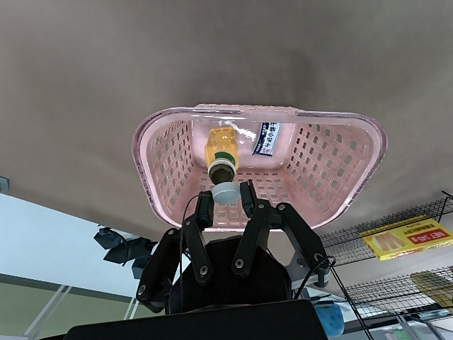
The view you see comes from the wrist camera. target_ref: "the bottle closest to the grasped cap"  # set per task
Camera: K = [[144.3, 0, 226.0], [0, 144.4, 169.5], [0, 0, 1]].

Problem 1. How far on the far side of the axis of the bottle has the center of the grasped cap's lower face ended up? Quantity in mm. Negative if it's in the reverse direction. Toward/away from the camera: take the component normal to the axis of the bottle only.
9.9
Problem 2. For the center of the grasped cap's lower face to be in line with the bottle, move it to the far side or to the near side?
near side
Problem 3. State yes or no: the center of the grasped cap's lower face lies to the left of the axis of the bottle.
no
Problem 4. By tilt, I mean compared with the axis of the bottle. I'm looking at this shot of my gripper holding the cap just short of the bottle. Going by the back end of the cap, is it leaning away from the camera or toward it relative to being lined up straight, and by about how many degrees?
Away from the camera, 18°
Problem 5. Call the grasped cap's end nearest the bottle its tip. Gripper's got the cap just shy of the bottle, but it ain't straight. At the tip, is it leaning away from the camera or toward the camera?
Toward
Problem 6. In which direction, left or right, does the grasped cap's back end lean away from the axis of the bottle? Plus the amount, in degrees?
6° right
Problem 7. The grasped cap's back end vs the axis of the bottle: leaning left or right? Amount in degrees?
6° right
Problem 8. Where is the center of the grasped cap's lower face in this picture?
(226, 189)
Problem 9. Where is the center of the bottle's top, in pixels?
(221, 178)
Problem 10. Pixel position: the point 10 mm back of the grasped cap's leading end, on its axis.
(227, 196)
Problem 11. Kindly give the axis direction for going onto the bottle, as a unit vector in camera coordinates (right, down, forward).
[-0.01, -0.55, 0.83]
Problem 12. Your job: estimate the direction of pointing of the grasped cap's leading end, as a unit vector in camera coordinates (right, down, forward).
[-0.12, -0.78, 0.62]
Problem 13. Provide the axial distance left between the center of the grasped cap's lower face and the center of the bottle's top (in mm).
14.1
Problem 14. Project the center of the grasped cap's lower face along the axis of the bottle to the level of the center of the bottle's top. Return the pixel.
(226, 183)
